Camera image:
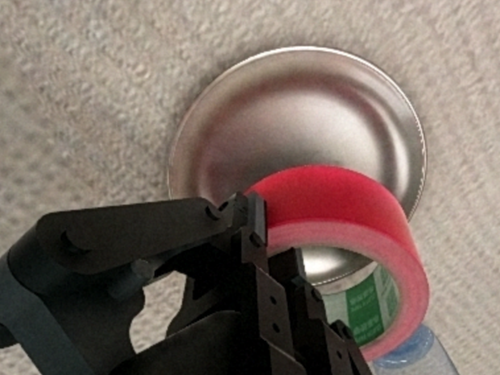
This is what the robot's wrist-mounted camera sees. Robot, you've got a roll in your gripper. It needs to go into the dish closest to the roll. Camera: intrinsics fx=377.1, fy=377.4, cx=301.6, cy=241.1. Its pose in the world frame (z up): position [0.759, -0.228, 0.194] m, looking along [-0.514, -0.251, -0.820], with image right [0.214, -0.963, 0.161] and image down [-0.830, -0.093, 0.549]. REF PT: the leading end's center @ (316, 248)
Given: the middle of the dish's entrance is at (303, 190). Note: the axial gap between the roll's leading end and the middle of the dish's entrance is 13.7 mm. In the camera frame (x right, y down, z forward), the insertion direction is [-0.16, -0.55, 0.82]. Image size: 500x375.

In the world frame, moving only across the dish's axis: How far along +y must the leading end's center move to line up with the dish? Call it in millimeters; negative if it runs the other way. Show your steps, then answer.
Move right ≈ 3.6 mm, along [0.50, -0.87, 0.00]
Move to the far side ≈ -29.4 mm, along [-0.87, -0.50, 0.00]
y: 3.6 × -0.87 + -29.4 × -0.5 = 11.6 mm
So: 11.6

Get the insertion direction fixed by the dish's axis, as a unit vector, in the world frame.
[0.00, 0.00, -1.00]

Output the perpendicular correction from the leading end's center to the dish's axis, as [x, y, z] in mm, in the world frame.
[27.3, 11.6, 0.0]

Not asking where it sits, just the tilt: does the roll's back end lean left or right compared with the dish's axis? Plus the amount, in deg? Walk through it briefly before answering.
Leading end at (316, 248)
20 mm back along its center line: (317, 273)
If it were straight, that would be at (324, 270)
The difference has a component of 7.5 px left
At about 1.96 px/mm, that's 7.5 / 1.96 = 3.8 mm
Its back end leans asin(3.8 / 20) = 11° that way, so its leading end points right
So: left, 11 degrees

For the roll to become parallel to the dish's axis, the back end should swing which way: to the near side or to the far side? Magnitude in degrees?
near side, 2 degrees

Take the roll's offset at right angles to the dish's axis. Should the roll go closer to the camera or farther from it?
Closer

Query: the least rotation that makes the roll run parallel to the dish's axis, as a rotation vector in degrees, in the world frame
[9, 7, 0]
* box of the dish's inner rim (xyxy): [173, 52, 422, 286]
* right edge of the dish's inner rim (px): (422, 147)
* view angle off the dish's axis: 28 degrees
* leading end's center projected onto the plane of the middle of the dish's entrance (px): (312, 235)
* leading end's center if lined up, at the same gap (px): (307, 202)
